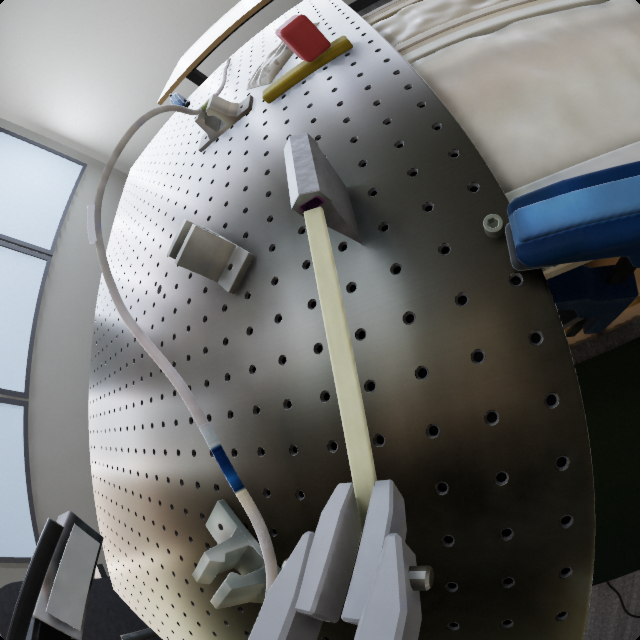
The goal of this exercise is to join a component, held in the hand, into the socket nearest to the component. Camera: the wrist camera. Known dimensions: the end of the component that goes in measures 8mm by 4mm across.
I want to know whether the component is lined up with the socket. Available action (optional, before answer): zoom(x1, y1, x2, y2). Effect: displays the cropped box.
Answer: zoom(250, 170, 350, 270)
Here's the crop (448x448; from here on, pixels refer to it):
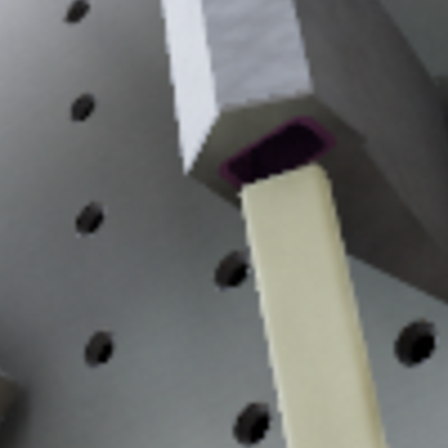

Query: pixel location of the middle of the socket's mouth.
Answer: (276, 156)

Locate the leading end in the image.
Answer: (283, 181)

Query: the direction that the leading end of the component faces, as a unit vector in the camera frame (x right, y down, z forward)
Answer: [-0.17, -0.95, 0.27]

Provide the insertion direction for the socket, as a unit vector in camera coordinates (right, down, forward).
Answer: [-0.15, -0.92, 0.35]

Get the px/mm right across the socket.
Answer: 10.6

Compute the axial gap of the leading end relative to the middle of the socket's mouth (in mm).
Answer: 3 mm

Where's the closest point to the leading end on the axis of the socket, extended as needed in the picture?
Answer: (280, 178)

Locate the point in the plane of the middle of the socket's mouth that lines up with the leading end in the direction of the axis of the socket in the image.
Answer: (279, 159)

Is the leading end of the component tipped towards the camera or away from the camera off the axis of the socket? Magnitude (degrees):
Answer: towards, 5°

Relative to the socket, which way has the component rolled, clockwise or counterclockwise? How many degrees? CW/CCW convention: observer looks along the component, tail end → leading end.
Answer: clockwise, 18°
